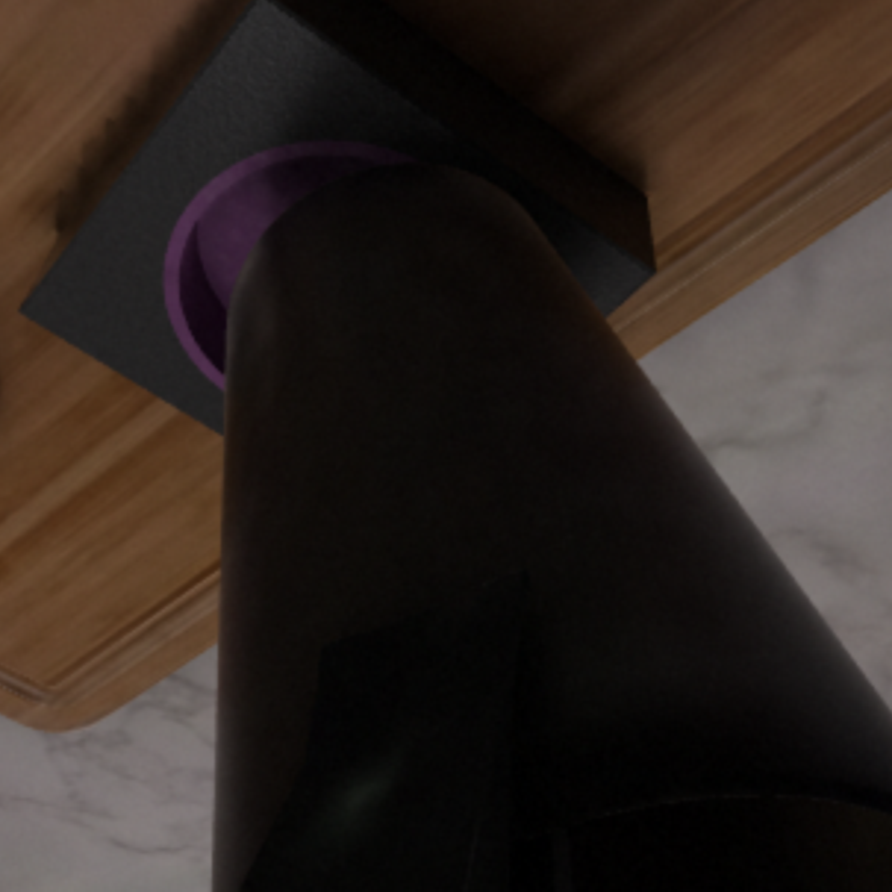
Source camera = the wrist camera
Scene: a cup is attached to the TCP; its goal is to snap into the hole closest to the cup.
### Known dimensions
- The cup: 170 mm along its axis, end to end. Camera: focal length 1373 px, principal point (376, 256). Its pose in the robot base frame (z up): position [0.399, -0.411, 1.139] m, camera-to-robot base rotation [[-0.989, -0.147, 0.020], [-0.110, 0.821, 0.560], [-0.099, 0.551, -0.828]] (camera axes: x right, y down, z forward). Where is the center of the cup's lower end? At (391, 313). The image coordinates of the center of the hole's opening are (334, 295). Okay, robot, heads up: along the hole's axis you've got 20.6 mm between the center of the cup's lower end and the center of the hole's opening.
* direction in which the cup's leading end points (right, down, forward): [-0.14, -0.44, 0.88]
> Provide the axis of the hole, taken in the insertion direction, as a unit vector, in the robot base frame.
[0.00, 0.00, -1.00]
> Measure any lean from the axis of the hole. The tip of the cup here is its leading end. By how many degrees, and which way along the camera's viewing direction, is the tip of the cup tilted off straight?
9° away from the camera
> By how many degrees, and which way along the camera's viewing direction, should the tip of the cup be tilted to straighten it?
9° toward the camera
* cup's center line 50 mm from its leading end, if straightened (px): (367, 473)
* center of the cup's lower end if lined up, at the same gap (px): (322, 349)
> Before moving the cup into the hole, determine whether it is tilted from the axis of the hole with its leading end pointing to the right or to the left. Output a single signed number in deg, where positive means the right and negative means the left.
-12
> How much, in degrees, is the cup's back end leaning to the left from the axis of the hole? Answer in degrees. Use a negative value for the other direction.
-12
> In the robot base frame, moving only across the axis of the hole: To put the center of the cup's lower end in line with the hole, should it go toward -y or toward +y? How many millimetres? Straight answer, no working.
+y, 12.3 mm
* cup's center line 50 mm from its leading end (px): (432, 446)
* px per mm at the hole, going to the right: 4.3
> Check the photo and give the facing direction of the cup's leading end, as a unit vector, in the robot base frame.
[0.22, 0.15, -0.96]
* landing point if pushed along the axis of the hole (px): (399, 260)
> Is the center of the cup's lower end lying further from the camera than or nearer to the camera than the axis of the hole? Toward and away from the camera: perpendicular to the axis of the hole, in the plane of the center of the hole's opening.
nearer
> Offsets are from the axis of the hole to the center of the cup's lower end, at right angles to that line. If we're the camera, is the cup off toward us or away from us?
toward us
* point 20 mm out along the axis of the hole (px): (323, 347)
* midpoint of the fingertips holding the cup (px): (433, 631)
